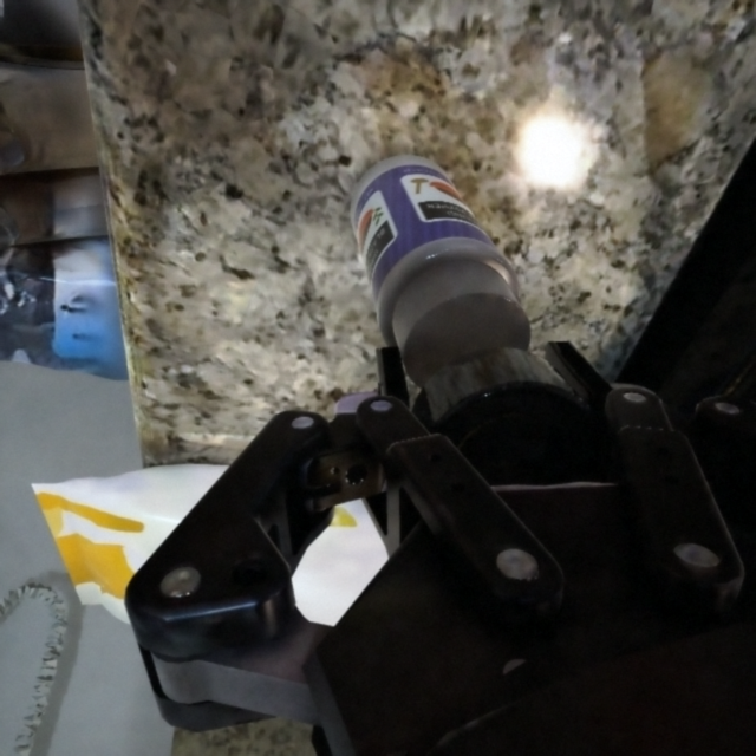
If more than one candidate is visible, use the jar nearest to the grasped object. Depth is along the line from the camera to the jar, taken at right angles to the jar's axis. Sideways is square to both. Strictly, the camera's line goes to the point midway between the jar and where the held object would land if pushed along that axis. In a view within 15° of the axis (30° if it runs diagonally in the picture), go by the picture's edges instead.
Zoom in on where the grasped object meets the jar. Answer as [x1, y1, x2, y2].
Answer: [320, 250, 660, 590]
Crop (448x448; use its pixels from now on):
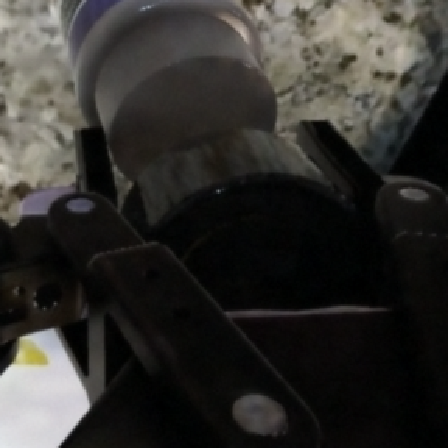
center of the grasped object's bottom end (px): (225, 230)
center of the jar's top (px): (194, 131)
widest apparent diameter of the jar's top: 175 px
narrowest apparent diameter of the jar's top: 130 px
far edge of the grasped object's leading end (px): (263, 310)
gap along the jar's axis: 24 mm
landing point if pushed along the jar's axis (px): (193, 156)
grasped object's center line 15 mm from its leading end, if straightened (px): (250, 286)
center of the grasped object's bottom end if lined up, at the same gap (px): (228, 204)

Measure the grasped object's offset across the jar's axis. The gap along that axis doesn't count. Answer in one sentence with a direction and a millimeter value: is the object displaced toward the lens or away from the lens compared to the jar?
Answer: It is displaced 7 mm away from the lens.

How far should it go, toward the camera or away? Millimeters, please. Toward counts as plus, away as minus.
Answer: +7 mm

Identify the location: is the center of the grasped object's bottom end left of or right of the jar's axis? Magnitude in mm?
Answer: 3 mm left

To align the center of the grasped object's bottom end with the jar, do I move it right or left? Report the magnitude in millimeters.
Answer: 3 mm right

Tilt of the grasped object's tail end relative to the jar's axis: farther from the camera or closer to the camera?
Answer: closer
